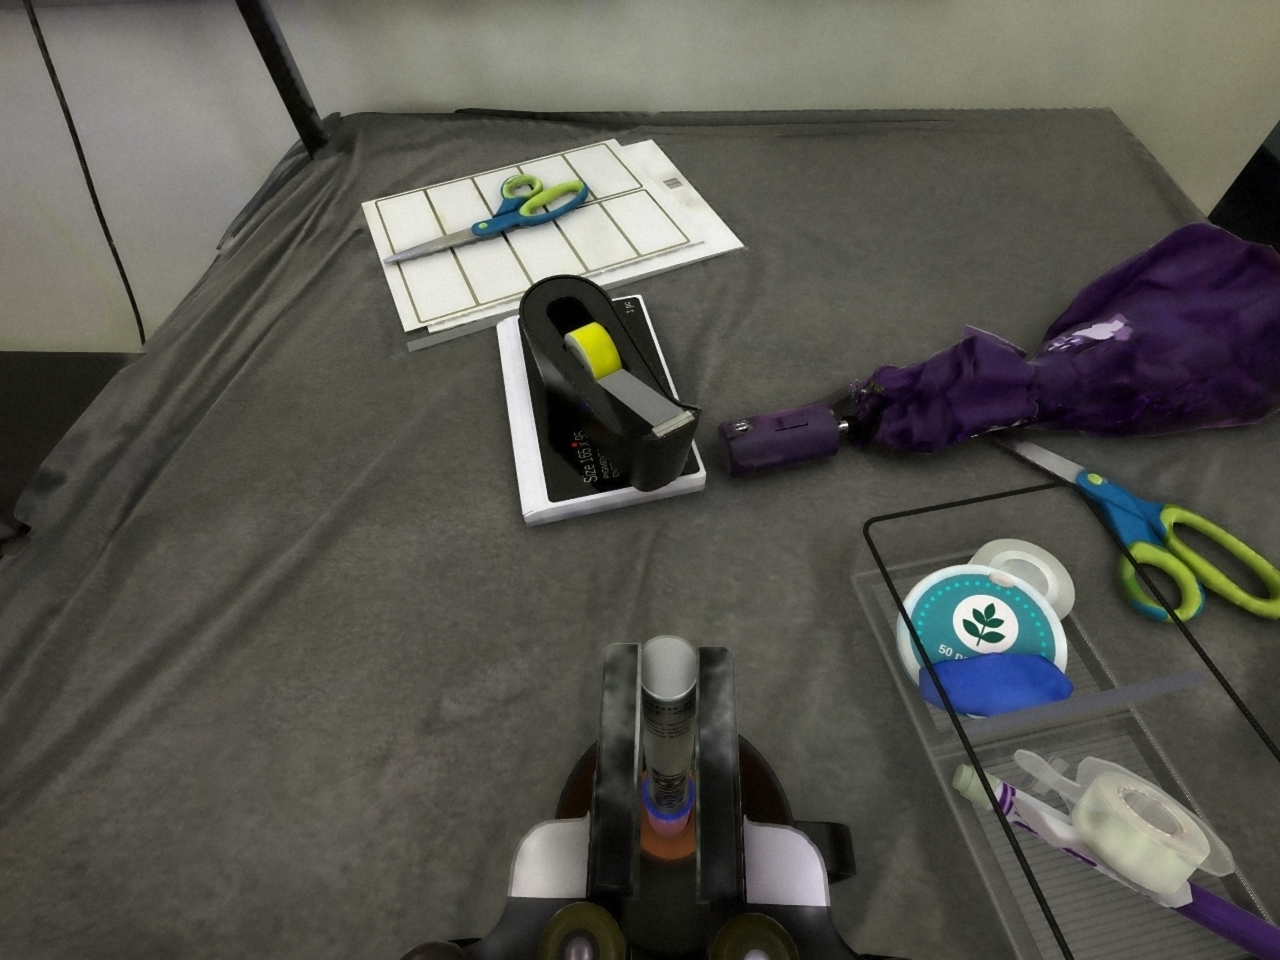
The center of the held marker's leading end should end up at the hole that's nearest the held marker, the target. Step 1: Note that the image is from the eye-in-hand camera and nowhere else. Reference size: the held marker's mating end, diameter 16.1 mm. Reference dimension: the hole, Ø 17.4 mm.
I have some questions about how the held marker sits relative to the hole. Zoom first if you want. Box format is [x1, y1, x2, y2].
[610, 760, 710, 860]
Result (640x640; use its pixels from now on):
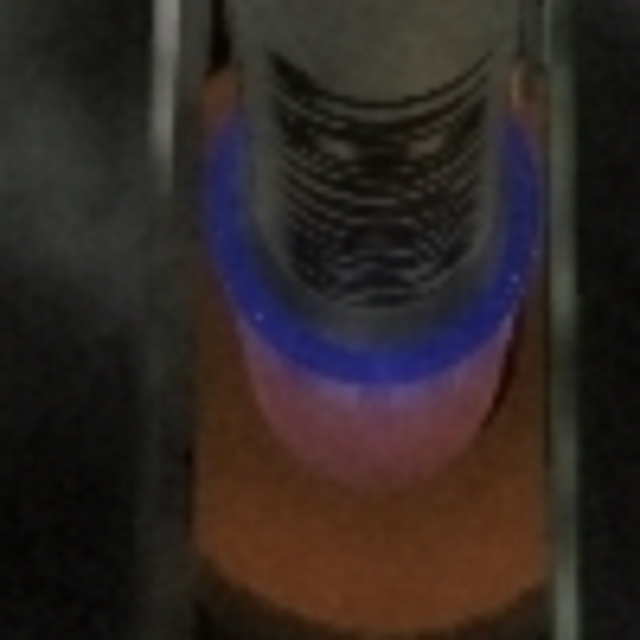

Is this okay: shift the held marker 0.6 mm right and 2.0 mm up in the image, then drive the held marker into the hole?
Yes. It's already straight, so go ahead.
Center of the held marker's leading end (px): [374, 345]
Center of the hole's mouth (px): [382, 313]
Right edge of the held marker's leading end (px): [501, 344]
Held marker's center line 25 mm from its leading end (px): [373, 273]
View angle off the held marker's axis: 8°
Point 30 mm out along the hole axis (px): [385, 222]

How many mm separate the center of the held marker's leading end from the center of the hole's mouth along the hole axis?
Unclear when looking along the axis: about 0 to 23 mm. A side view would help.
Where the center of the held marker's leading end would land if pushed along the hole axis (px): [374, 349]
